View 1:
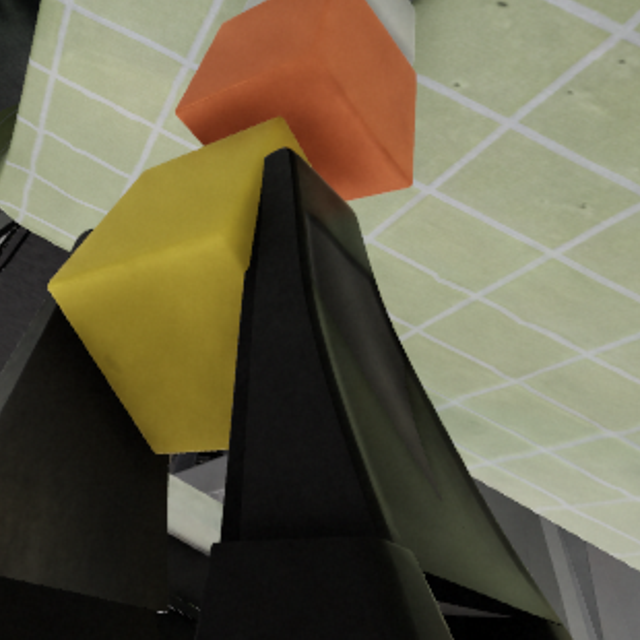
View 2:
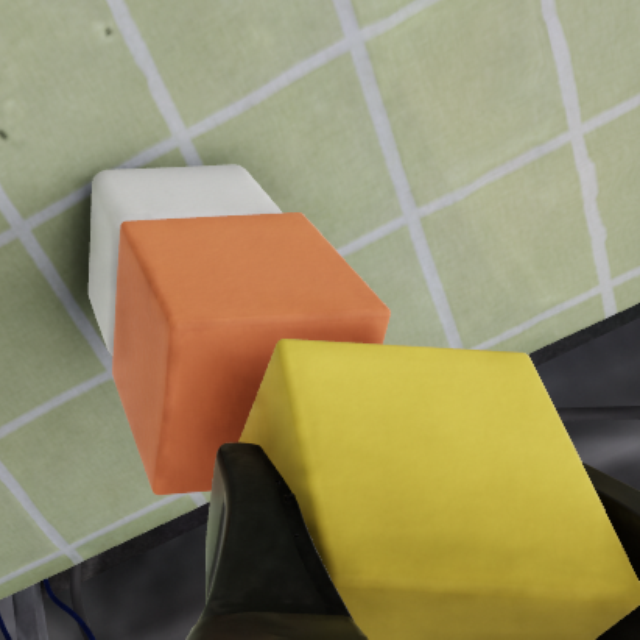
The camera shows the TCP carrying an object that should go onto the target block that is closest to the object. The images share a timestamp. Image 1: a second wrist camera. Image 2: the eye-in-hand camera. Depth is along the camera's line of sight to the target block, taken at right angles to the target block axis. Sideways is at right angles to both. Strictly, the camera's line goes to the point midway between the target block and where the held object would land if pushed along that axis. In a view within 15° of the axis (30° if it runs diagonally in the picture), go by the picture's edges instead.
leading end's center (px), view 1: (249,213)
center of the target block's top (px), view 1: (286,149)
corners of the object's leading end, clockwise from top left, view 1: (142,169), (282,112), (369,264), (221,298)
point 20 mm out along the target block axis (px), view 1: (263,233)
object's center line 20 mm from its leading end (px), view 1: (218,284)
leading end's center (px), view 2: (362,416)
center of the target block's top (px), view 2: (268,410)
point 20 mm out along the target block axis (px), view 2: (318,500)
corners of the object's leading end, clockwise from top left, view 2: (277,334), (530,349), (432,483), (224,471)
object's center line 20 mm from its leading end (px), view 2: (398,539)
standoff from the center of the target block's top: 9 mm
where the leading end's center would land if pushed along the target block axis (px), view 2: (336,379)
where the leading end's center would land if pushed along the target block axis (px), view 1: (260,178)
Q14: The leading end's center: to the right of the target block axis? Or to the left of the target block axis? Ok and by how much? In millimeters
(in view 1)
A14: left, 3 mm
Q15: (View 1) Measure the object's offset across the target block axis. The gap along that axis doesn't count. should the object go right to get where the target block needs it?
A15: yes
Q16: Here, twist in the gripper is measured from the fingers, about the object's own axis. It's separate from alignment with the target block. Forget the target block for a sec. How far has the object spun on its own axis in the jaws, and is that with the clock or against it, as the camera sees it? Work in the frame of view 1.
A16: 3.1 degrees with the clock
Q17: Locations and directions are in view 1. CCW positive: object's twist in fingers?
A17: -3.1°
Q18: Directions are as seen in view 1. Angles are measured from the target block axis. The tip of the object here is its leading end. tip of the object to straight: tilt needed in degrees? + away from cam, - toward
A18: -16.4°
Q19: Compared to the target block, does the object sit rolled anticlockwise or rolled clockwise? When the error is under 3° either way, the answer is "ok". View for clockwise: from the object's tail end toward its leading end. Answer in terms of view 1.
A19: ok
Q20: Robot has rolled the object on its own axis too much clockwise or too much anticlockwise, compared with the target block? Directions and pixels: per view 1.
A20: clockwise
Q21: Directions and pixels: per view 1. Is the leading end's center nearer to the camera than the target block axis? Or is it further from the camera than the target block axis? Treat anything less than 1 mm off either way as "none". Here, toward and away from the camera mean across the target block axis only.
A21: further
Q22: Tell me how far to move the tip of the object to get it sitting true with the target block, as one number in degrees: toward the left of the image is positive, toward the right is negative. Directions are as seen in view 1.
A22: 4.2°
